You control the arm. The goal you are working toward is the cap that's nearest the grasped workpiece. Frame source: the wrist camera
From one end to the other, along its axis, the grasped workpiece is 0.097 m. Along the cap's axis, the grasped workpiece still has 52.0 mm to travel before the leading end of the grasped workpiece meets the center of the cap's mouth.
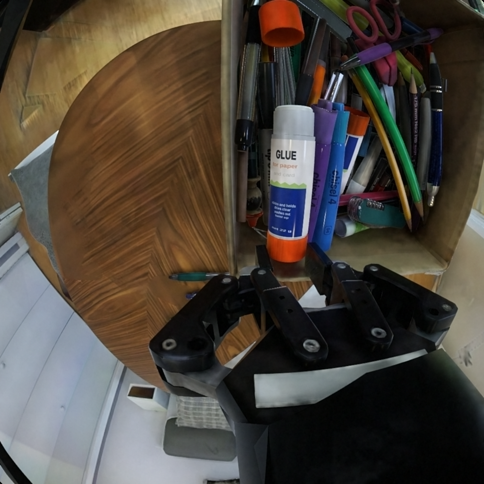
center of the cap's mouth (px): [283, 37]
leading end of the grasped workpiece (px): [293, 107]
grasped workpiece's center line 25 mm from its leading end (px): [293, 147]
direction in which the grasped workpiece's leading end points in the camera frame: [-0.01, -0.92, -0.40]
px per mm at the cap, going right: 1.6
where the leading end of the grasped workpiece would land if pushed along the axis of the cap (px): [283, 37]
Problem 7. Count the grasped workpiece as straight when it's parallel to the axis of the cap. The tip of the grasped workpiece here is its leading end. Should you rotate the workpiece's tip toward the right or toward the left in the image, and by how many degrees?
Toward the left, 6°
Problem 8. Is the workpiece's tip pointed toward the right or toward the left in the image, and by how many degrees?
Toward the right, 6°
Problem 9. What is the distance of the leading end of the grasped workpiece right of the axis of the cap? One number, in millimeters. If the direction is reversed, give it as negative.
0
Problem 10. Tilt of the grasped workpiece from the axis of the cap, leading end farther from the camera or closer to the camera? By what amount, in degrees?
7° closer
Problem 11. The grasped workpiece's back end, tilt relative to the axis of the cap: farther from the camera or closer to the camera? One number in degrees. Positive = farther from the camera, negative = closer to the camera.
7
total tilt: 10°
